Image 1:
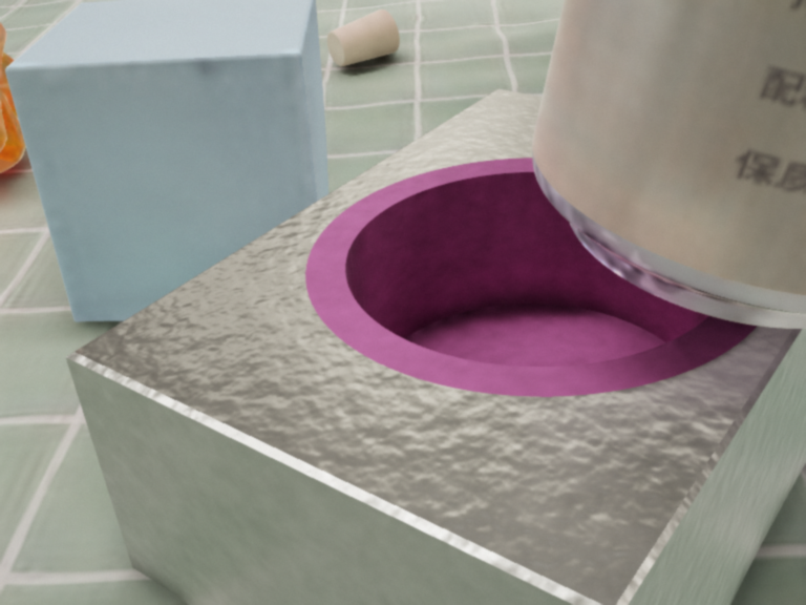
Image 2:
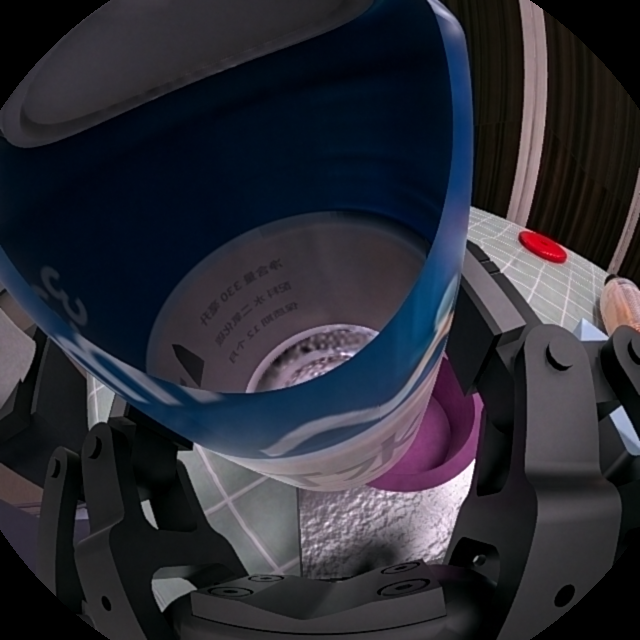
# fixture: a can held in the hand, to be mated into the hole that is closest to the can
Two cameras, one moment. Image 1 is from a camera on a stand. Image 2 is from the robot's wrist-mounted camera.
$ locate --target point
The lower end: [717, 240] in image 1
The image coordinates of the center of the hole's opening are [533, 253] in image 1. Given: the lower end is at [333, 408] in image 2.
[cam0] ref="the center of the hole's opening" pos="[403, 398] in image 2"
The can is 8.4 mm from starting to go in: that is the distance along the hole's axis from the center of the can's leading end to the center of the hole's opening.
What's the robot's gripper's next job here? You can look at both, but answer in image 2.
Tilt the can's top 7° to the right and 9° further from the camera, pivoting on its lower end. Shift the can 27 mm to the right and 15 mm further from the camera. Then guide it straight in.
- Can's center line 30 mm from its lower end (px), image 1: [783, 60]
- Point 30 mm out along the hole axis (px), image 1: [535, 92]
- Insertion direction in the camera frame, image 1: [0.07, 0.84, 0.54]
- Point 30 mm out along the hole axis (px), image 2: [418, 352]
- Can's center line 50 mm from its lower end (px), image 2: [294, 323]
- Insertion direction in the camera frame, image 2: [0.05, 0.75, 0.66]
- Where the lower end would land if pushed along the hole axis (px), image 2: [333, 418]
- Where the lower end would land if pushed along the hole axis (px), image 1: [711, 284]
